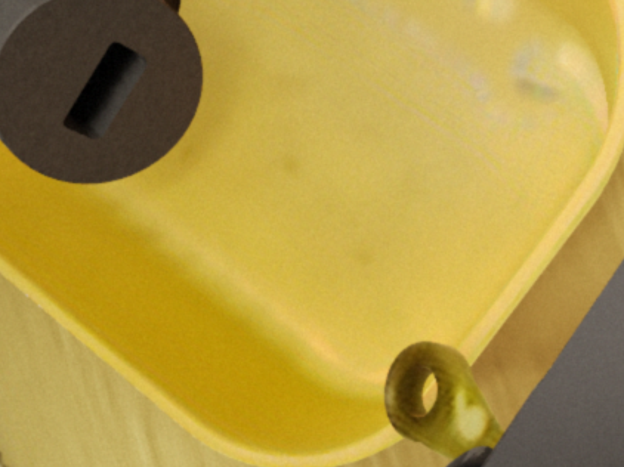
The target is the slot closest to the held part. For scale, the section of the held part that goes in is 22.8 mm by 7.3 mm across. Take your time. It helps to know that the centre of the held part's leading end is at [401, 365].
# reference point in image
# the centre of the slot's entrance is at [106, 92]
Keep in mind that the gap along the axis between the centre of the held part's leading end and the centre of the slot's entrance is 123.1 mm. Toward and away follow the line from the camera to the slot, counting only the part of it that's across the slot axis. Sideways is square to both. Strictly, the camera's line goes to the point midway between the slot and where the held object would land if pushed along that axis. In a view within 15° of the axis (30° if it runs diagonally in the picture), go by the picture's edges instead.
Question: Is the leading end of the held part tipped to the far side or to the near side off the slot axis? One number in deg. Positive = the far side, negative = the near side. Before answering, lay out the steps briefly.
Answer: If it were straight, the held part would be seen about 63° from end-on
It's seen about 50° from end-on
Its tail end leans 63 - 50 = 13° to the near side, so its leading end points to the far side
So: 13
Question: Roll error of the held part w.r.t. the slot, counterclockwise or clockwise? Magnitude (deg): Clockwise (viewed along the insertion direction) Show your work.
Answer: Across its leading end, its midline runs from [390, 385] to [411, 345]
Matched to the slot, that would run from [387, 384] to [414, 345]
So it's rolled about 9° counterclockwise
So: counterclockwise, 9°
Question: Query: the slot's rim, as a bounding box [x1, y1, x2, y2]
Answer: [60, 39, 150, 141]
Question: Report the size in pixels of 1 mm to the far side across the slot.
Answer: 3.3
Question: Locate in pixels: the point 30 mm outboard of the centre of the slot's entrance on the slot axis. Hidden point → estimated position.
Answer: [166, 152]
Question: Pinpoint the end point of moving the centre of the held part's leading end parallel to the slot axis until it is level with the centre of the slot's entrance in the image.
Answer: [116, 85]
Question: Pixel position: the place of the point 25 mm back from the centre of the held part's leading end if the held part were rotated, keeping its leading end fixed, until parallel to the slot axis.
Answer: [473, 436]
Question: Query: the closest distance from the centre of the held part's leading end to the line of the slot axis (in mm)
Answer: 3.4 mm
